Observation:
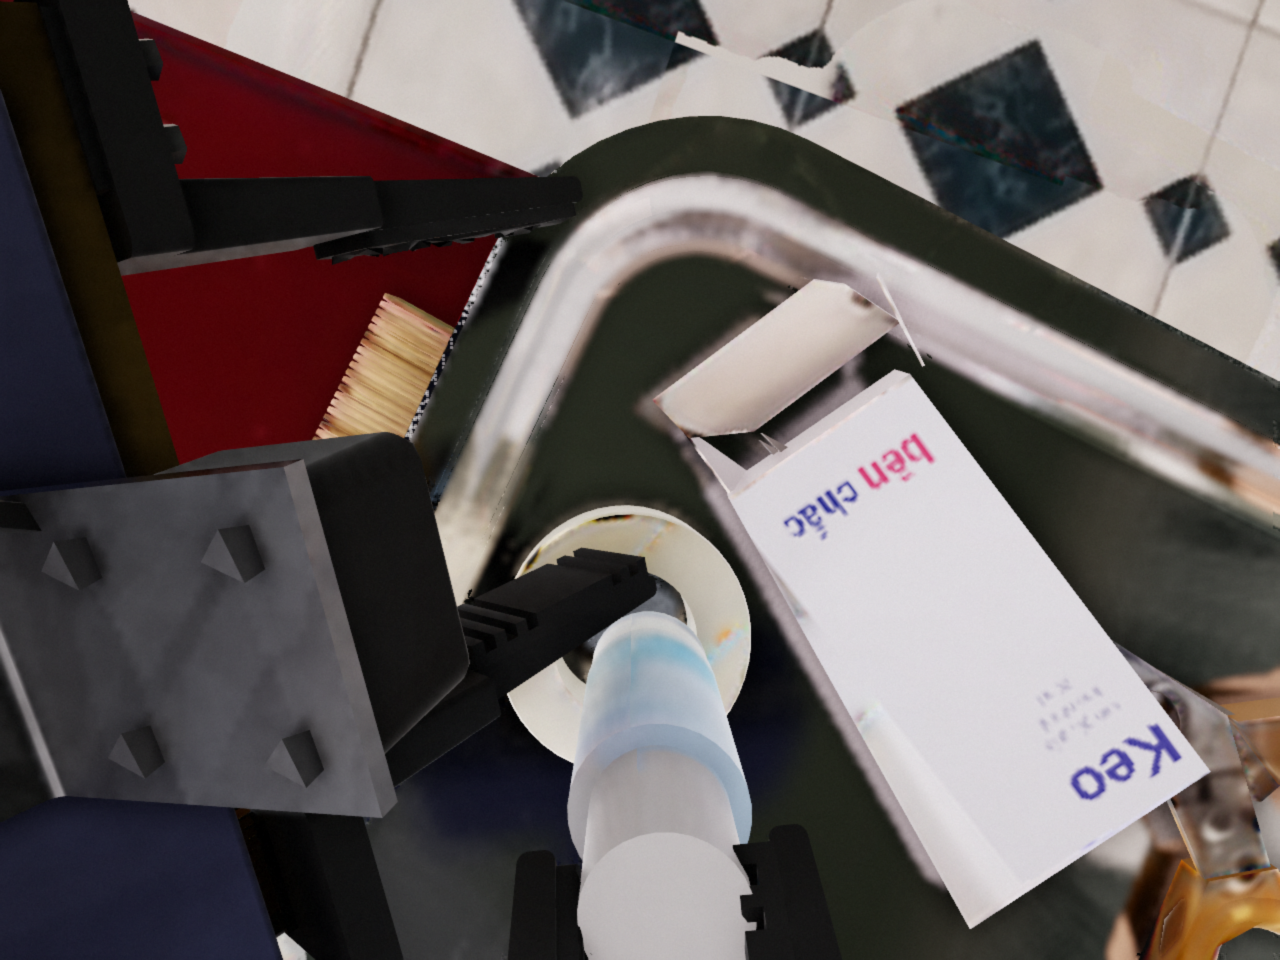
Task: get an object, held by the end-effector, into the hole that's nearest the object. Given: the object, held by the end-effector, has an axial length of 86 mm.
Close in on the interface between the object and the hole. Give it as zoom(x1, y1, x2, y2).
zoom(520, 550, 900, 930)
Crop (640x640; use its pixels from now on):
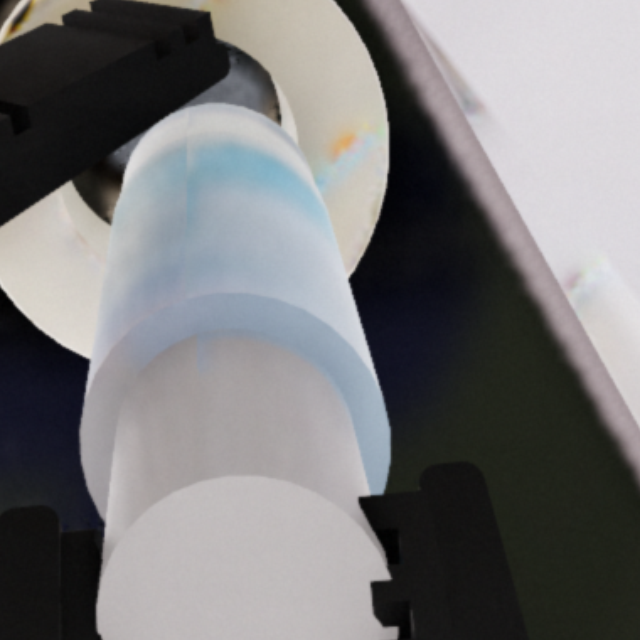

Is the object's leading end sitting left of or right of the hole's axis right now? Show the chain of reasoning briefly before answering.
Leading end at (218, 198), hole at (177, 157)
Gap along the axis ≈ 2.7 mm
Pushed straight in, it lands at (216, 192)
Its miss has a component of 39.0 px right
Scale that way ≈ 9.06 px/mm
Offset = 39.0 / 9.06 = 4.3 mm
So: right

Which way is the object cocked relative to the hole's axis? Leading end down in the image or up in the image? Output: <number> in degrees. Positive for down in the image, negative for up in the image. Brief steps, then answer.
Leading end at (218, 198)
50 mm back along its center line: (229, 373)
If it were straight, that would be at (271, 361)
The difference has a component of 11.9 px down in the image
At about 12.72 px/mm, that's 11.9 / 12.72 = 0.9 mm
Its tail end leans asin(0.9 / 50) = 1° that way, so its leading end points up in the image
So: -1

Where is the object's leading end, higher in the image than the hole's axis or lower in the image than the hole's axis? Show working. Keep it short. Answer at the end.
Leading end at (218, 198), hole at (177, 157)
Gap along the axis ≈ 2.7 mm
Pushed straight in, it lands at (216, 192)
Its miss has a component of 35.6 px down in the image
Scale that way ≈ 8.98 px/mm
Offset = 35.6 / 8.98 = 4.0 mm
So: lower

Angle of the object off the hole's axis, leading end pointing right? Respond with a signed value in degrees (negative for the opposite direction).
4

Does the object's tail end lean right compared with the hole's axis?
no

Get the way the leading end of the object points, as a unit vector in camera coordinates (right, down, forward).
[-0.01, -0.07, 1.00]

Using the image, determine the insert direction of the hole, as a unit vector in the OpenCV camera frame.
[-0.07, -0.05, 1.00]

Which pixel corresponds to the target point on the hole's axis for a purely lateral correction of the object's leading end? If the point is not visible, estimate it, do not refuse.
(179, 163)

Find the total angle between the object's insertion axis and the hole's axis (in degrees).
4 degrees
